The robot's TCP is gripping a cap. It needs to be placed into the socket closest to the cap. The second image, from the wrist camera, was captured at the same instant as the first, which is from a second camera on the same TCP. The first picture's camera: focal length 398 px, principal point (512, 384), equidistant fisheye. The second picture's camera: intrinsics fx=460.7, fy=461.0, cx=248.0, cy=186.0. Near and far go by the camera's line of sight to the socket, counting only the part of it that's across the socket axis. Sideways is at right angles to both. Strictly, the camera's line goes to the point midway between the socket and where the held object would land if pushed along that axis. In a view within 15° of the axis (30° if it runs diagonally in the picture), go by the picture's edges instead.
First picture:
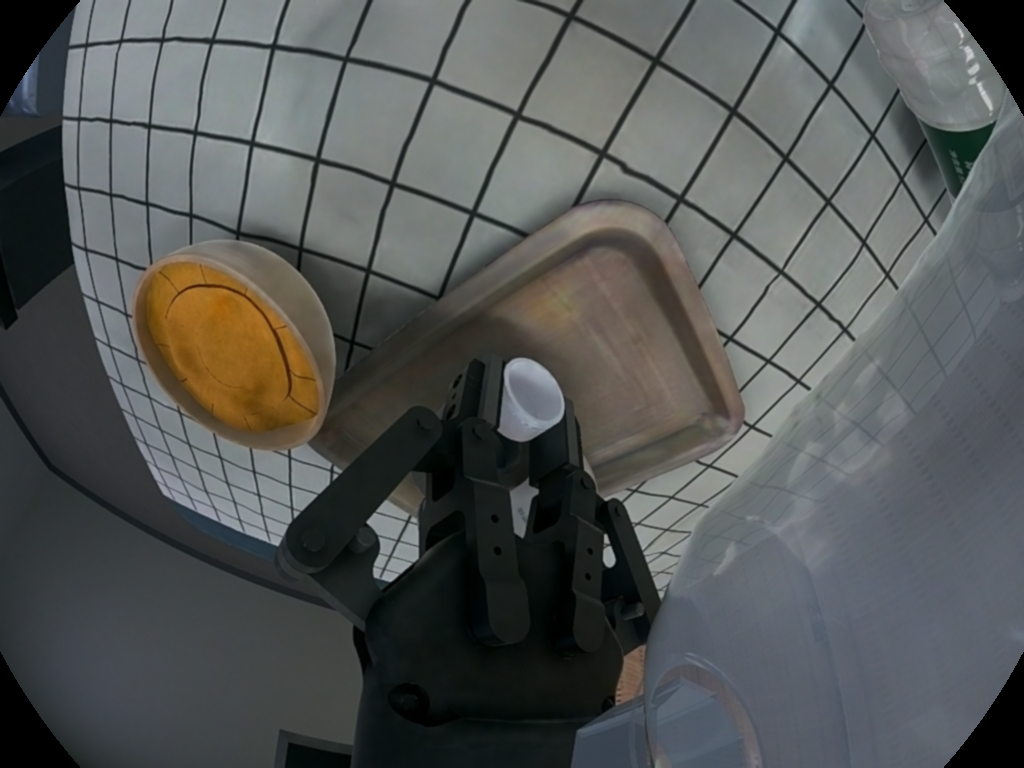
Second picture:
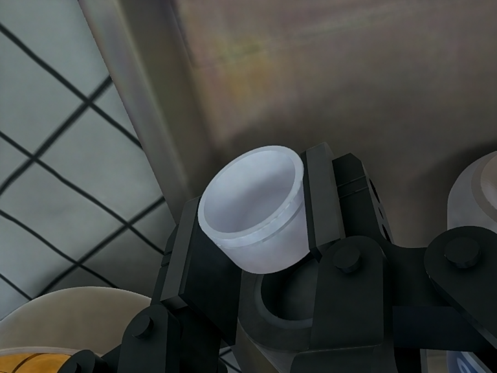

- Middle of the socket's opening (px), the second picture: (309, 272)
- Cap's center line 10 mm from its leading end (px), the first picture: (525, 398)
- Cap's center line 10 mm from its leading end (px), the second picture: (260, 205)
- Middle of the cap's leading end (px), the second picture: (278, 227)

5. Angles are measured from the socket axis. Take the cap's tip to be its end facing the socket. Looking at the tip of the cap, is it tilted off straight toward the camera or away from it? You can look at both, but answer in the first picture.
Away

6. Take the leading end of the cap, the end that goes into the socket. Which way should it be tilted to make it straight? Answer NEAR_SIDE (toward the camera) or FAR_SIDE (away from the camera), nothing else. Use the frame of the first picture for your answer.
NEAR_SIDE
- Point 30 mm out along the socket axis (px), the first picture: (533, 398)
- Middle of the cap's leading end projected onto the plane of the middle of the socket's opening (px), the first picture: (488, 430)
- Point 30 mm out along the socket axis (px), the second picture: (257, 198)

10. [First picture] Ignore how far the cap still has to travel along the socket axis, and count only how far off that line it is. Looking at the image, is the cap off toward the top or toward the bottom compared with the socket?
It's off toward the top of the image.
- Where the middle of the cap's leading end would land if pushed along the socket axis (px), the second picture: (304, 265)
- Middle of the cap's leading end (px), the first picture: (510, 409)
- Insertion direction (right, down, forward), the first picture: [-0.60, 0.59, 0.54]
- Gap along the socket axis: 16.5 mm
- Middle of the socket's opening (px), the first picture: (490, 436)
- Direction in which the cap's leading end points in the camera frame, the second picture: [0.50, 0.63, 0.59]

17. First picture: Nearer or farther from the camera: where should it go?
nearer

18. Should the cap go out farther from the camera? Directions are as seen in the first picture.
No

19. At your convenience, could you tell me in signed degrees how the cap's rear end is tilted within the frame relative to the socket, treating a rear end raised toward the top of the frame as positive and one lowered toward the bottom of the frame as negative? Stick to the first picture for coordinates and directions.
-4.1°
